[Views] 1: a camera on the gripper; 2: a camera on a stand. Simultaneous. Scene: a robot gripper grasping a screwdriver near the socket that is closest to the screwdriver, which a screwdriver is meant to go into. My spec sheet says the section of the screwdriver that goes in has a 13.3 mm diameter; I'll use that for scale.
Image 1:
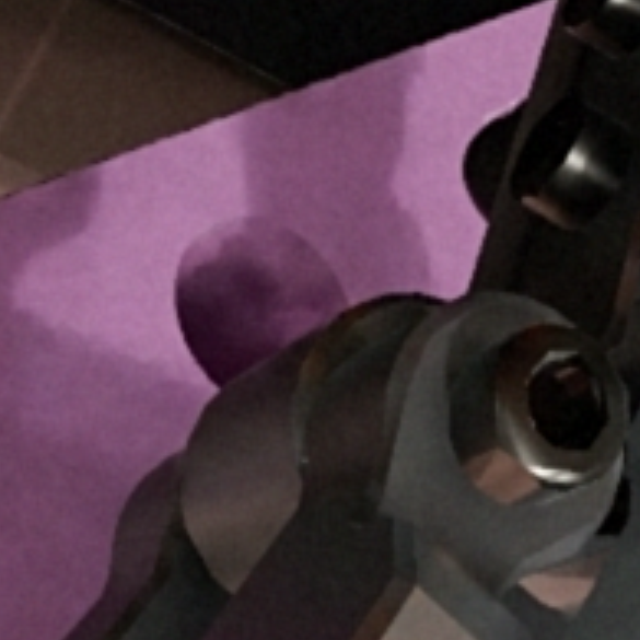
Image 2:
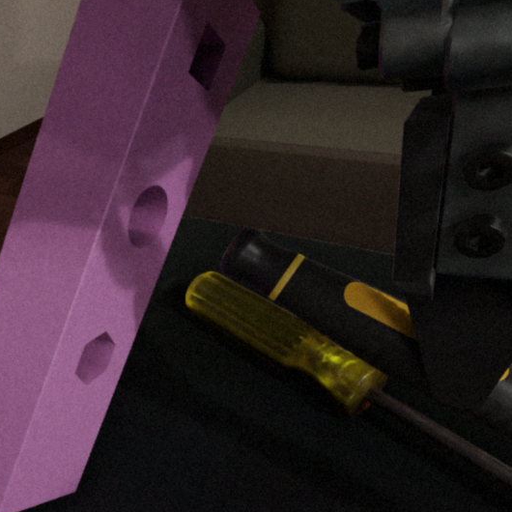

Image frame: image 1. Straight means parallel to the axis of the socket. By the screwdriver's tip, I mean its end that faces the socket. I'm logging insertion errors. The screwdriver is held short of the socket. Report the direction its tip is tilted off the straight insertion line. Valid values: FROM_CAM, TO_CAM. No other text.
TO_CAM
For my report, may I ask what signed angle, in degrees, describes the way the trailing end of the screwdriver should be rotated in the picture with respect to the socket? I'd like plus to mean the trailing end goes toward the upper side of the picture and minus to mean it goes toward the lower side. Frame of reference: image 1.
-16°
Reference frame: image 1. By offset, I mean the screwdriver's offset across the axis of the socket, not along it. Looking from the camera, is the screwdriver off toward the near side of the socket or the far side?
Far side
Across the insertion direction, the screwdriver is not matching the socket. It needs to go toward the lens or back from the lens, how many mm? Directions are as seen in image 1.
Toward the lens, 0.7 mm.
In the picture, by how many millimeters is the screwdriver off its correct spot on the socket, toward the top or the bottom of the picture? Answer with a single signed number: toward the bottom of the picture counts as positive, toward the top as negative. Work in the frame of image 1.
+3.9 mm
